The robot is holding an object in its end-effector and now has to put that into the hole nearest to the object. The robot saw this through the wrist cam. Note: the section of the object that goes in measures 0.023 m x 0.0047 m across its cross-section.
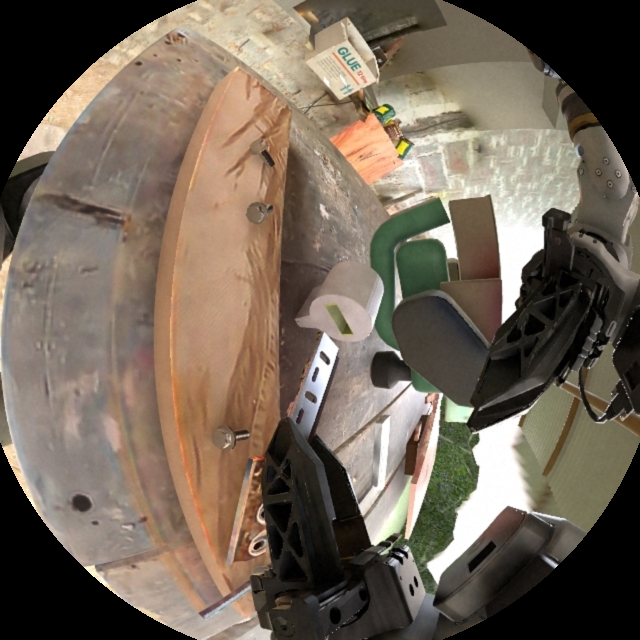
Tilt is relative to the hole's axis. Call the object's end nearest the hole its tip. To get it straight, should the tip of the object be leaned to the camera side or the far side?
Lean it 4.9° to the far side.
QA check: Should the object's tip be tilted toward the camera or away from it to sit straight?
The tip should be tilted 4.9° away from the camera.
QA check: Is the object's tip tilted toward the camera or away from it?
The tip is tilted 4.9° toward the camera.
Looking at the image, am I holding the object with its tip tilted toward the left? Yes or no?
Yes
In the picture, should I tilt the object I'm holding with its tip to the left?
No
